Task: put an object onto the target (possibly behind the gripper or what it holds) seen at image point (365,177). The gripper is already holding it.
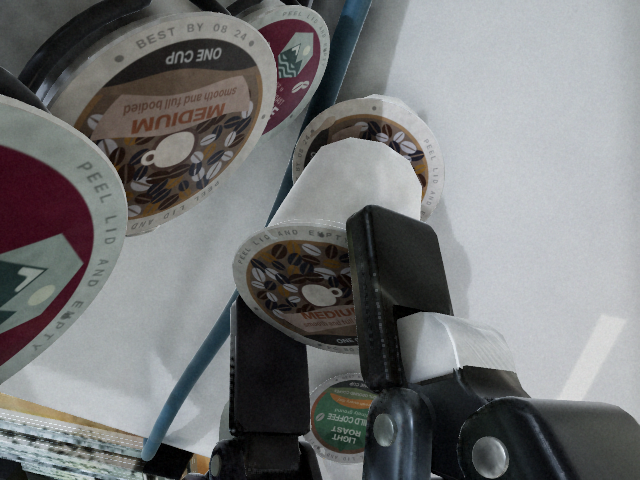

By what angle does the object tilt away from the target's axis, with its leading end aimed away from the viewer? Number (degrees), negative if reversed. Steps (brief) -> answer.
If it were straight, the object would be seen about 22° from end-on
It's seen about 41° from end-on
Its rear end leans 41 - 22 = 19° away from the viewer, so its leading end points toward the viewer
Final answer: -19
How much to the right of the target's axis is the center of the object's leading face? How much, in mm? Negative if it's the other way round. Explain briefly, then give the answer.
Leading end at [362, 186], target at [365, 177]
Gap along the axis ≈ 8.5 mm
Pushed straight on, it lands at [365, 177]
Its miss has a component of 0.3 px to the left
Scale that way ≈ 3.04 px/mm
Offset = 0.3 / 3.04 = 0.1 mm
Final answer: -0.1
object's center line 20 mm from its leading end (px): [348, 230]
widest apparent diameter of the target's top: 153 px
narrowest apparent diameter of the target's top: 144 px
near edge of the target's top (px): [390, 102]
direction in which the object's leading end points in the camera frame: [0.26, -0.70, 0.67]
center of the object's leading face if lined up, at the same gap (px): [362, 186]
